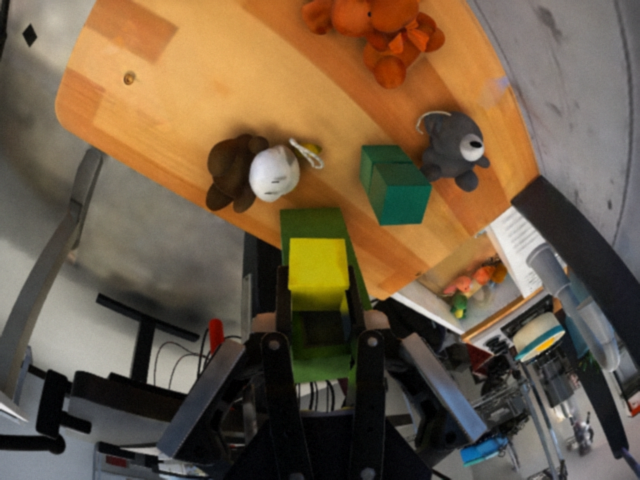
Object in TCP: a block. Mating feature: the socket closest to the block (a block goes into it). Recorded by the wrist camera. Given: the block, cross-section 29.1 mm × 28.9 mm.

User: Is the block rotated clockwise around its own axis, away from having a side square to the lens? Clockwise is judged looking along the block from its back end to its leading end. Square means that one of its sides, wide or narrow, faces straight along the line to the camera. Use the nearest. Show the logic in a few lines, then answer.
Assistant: Across its leading end, its midline runs from (290, 288) to (340, 288)
Square to the camera, that would run from (290, 286) to (340, 290)
So it's rolled about 6° anticlockwise
Answer: No

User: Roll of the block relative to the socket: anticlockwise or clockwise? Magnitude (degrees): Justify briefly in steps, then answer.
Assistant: Across its leading end, its midline runs from (290, 288) to (340, 288)
Matched to the socket, that would run from (290, 290) to (340, 286)
So it's rolled about 6° clockwise
Answer: Clockwise, 6°

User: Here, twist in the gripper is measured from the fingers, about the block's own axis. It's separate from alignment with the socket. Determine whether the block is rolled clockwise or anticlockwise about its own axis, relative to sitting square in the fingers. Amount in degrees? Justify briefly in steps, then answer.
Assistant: Across its leading end, its midline runs from (290, 288) to (340, 288)
Square in the fingers, that would run from (290, 288) to (340, 288)
So it's rolled about 0°
Answer: 0°

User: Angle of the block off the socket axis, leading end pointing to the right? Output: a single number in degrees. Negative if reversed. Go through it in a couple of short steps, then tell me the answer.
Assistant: Leading end at (315, 288)
20 mm back along its center line: (317, 270)
If it were straight, that would be at (317, 265)
The difference has a component of 0.5 px to the right
At about 1.9 px/mm, that's 0.5 / 1.9 = 0.3 mm
Its back end leans asin(0.3 / 20) = 1° that way, so its leading end points to the left
Answer: -1

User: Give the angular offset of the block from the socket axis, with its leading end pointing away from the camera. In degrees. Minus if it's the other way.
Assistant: 9

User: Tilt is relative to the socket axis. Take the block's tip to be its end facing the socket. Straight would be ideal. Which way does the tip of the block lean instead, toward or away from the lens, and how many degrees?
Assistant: Away from the lens, 9°

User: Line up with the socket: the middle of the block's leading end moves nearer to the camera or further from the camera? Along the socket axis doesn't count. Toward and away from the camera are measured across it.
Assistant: Nearer

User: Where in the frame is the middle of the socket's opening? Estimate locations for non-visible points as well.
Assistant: (333, 315)

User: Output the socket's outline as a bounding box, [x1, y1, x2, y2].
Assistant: [299, 289, 369, 345]

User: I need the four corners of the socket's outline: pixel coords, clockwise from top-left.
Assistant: (299, 294), (355, 289), (369, 338), (306, 345)

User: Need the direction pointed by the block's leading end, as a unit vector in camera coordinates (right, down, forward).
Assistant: [-0.06, 0.62, 0.78]

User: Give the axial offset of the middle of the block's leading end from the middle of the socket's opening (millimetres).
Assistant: 4.5 mm

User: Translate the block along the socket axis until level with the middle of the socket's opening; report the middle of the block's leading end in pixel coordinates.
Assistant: (315, 293)
